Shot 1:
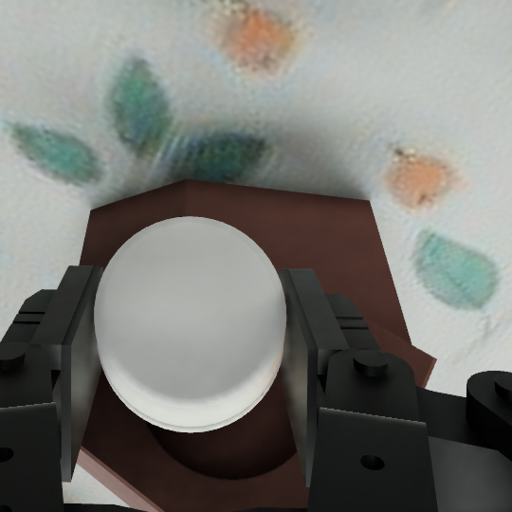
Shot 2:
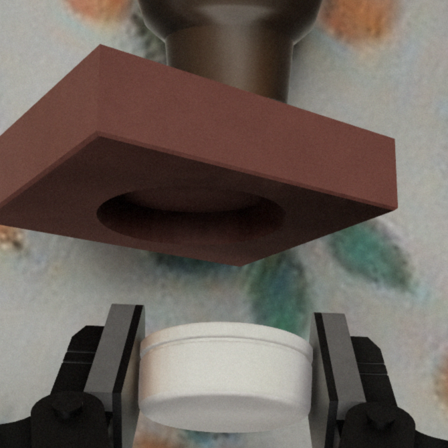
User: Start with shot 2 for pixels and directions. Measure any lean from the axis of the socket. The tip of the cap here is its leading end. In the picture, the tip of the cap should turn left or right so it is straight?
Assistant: left
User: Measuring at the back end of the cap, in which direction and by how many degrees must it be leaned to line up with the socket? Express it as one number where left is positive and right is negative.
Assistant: -2°
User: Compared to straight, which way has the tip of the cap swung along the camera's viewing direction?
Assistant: Away from the camera
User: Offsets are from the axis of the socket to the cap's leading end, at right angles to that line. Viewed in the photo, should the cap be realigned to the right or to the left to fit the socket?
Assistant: Left
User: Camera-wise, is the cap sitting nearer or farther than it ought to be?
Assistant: nearer
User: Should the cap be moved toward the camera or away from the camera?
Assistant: away from the camera
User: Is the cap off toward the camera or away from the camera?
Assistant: toward the camera
